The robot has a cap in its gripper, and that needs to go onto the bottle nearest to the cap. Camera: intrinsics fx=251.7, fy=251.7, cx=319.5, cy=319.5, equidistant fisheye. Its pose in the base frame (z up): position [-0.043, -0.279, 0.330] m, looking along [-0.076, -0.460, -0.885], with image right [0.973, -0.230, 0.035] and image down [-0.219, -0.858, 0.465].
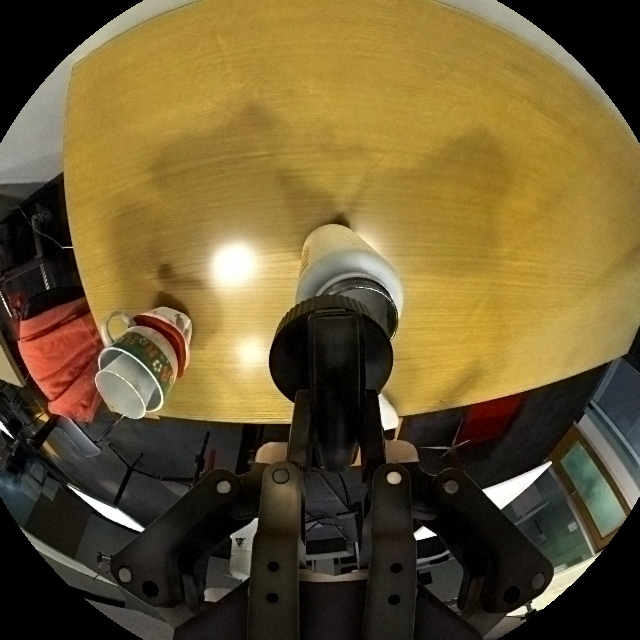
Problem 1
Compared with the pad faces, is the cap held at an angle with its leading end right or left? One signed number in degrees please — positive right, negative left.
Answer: -4
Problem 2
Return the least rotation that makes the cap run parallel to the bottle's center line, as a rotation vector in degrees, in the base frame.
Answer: [4, 0, 0]
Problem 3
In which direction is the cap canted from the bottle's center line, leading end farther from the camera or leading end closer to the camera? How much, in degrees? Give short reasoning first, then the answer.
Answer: If it were straight, the cap would be seen about 34° from end-on
It's seen about 30° from end-on
Its rear end leans 34 - 30 = 4° closer to the camera, so its leading end points farther from the camera
=> farther, 4 degrees
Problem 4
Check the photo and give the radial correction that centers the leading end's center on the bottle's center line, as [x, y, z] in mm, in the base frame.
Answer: [20.9, -2.4, 0.0]
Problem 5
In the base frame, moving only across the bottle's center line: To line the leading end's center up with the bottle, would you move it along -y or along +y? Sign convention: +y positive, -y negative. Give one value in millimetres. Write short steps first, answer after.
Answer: Move right ≈ 20.8 mm, along [1.00, 0.01, 0.00]
Move farther from the camera ≈ 2.7 mm, along [0.01, -1.00, 0.00]
y: 20.8 × 0.01 + 2.7 × -1.0 = -2.5 mm
=> -2.5
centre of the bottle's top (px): (358, 326)
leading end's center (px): (329, 347)
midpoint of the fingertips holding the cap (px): (337, 404)
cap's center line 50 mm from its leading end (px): (335, 402)
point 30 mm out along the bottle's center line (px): (366, 351)
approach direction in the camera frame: [-0.04, -0.46, 0.88]
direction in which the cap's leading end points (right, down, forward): [-0.02, -0.40, 0.91]
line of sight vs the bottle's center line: 31 degrees
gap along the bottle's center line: 20.7 mm
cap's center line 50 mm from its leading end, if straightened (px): (337, 408)
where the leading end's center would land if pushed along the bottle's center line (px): (327, 330)
